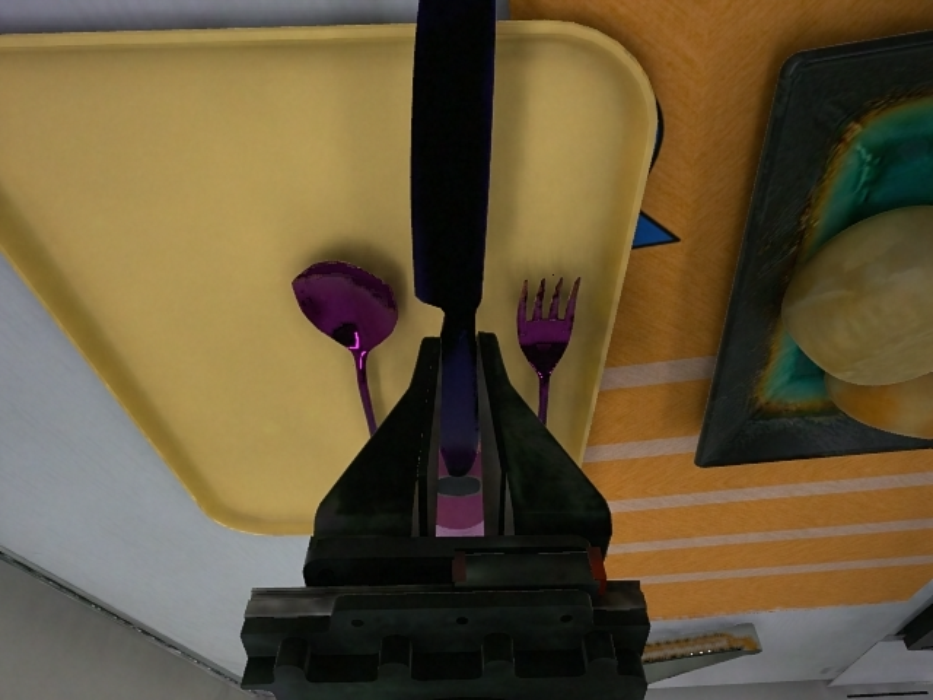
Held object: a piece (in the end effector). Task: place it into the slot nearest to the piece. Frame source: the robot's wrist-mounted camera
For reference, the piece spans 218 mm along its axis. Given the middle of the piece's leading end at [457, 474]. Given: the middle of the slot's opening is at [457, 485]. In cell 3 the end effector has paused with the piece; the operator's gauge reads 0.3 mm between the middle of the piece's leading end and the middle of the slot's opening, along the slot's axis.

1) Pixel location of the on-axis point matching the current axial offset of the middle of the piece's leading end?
[457, 485]
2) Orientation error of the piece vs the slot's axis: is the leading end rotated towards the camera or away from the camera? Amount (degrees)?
9 degrees towards
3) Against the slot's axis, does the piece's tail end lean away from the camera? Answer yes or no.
yes
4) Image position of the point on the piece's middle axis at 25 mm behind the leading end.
[457, 446]
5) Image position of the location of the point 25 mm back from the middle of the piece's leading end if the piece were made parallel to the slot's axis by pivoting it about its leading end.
[455, 455]
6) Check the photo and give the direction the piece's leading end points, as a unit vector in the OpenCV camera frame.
[-0.01, 0.61, 0.79]
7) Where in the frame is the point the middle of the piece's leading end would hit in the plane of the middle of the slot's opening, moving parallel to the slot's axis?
[457, 474]
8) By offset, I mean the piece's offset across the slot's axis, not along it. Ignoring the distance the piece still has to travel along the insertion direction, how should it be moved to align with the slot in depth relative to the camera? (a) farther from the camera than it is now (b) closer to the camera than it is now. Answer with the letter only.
b
